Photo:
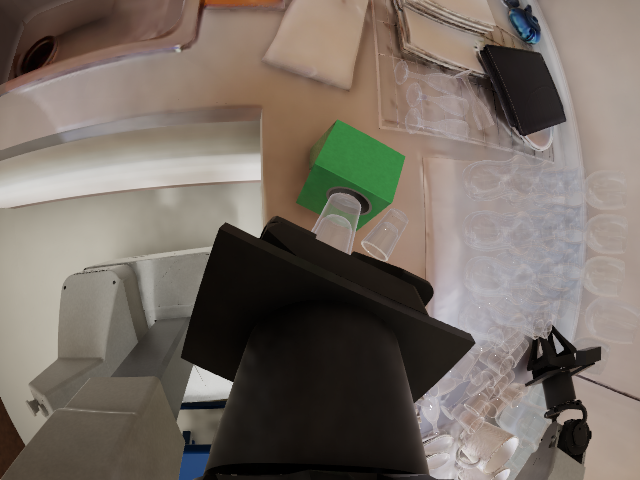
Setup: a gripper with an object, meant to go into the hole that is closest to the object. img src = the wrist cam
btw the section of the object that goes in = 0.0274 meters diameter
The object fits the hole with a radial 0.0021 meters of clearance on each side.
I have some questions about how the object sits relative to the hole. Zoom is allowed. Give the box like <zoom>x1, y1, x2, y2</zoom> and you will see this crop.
<zoom>310, 160, 410, 260</zoom>
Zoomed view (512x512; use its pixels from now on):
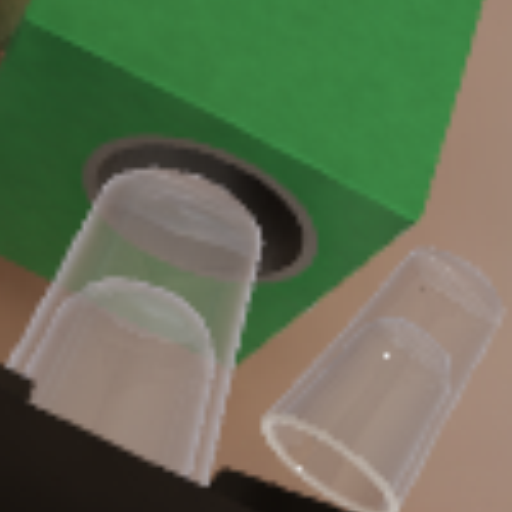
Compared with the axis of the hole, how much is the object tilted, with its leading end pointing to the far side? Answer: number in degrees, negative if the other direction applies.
4
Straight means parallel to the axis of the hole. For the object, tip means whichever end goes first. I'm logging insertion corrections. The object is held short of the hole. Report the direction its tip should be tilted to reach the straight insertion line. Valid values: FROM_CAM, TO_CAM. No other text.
TO_CAM
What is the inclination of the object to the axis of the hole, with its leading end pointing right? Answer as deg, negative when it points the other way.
-1
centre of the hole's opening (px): (198,213)
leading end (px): (181,219)
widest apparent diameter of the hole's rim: 219 px
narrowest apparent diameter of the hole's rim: 111 px
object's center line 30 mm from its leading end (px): (115,394)
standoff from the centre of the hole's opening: 2 mm
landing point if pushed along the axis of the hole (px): (186,207)
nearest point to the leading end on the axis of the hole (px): (193,226)
